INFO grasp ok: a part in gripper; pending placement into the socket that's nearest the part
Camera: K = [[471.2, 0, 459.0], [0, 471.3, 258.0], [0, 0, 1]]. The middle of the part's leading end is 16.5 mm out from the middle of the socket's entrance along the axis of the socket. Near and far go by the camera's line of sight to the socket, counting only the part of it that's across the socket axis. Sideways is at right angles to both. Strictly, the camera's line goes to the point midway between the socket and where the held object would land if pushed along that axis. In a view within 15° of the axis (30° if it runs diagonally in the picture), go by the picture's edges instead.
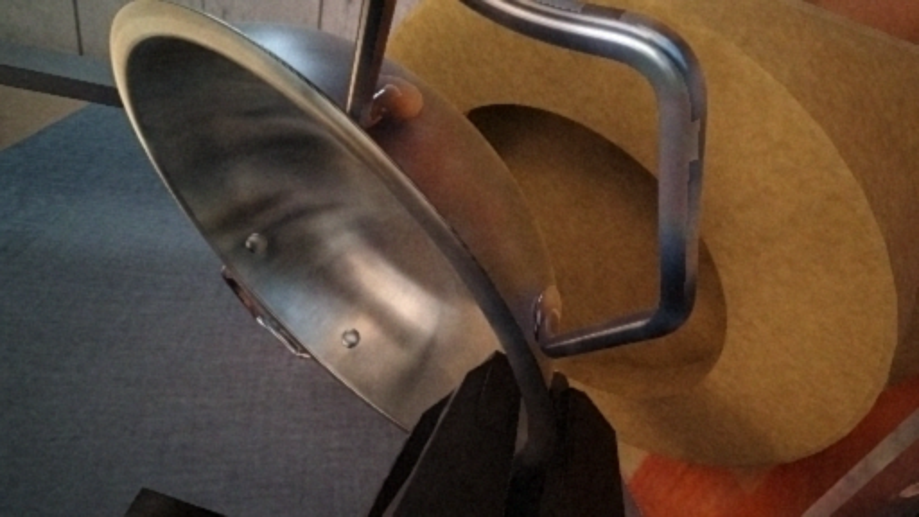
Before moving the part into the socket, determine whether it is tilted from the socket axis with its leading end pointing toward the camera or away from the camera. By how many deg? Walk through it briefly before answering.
Leading end at (421, 201)
30 mm back along its center line: (315, 292)
If it were straight, that would be at (305, 284)
The difference has a component of 1.7 px toward the camera
At about 1.42 px/mm, that's 1.7 / 1.42 = 1.2 mm
Its rear end leans asin(1.2 / 30) = 2° that way, so its leading end points away from the camera
Answer: Away, 2°

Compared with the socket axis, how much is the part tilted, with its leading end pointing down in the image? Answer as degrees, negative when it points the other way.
-5

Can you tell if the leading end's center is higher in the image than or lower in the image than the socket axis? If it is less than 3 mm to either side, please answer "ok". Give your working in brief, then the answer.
Leading end at (421, 201), socket at (544, 268)
Gap along the axis ≈ 16.5 mm
Pushed straight in, it lands at (472, 165)
Its miss has a component of 125.4 px up in the image
Scale that way ≈ 4.25 px/mm
Offset = 125.4 / 4.25 = 29.5 mm
Answer: Higher
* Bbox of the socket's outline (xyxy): [424, 103, 727, 397]
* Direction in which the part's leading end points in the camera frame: [0.60, -0.62, 0.50]
